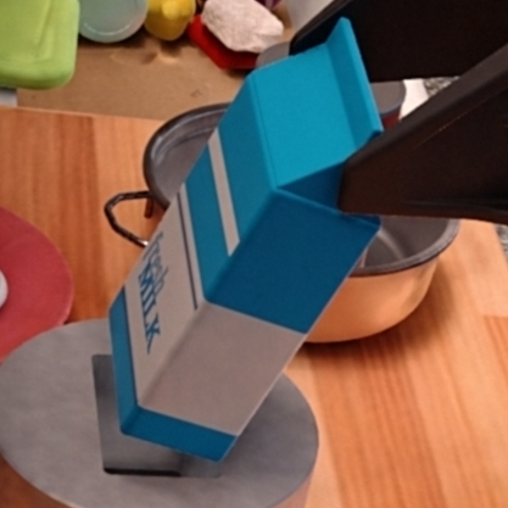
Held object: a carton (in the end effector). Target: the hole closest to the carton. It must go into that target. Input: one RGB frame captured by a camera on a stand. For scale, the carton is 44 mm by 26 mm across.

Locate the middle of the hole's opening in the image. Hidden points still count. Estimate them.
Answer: [154, 414]

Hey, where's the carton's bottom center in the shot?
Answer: [161, 386]

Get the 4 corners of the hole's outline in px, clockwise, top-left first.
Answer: [90, 353], [201, 359], [223, 479], [103, 474]

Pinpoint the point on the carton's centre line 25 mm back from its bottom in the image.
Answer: [210, 310]

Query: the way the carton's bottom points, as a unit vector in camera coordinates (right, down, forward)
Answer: [-0.48, 0.69, 0.54]

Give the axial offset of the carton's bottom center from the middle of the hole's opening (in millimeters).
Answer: 8

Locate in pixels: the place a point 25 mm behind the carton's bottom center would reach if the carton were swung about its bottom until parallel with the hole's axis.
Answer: [176, 299]

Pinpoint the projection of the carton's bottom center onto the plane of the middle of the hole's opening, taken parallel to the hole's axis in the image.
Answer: [156, 414]

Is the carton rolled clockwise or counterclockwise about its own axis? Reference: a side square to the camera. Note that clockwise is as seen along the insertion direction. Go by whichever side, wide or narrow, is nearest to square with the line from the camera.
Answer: counterclockwise

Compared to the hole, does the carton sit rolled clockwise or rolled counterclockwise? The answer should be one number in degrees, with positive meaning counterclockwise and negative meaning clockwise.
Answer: 0.8

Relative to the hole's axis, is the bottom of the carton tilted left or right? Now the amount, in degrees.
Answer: 18.4° left

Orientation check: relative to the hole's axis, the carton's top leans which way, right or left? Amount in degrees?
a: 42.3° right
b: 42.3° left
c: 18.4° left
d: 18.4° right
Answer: d

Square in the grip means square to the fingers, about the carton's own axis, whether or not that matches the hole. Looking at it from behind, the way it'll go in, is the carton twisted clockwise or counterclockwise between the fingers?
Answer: clockwise

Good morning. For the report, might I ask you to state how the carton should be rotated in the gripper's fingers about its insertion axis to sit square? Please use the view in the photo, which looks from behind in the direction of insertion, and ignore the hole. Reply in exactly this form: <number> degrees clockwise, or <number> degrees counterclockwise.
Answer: 5.4 degrees counterclockwise

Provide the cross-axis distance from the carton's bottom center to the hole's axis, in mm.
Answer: 1
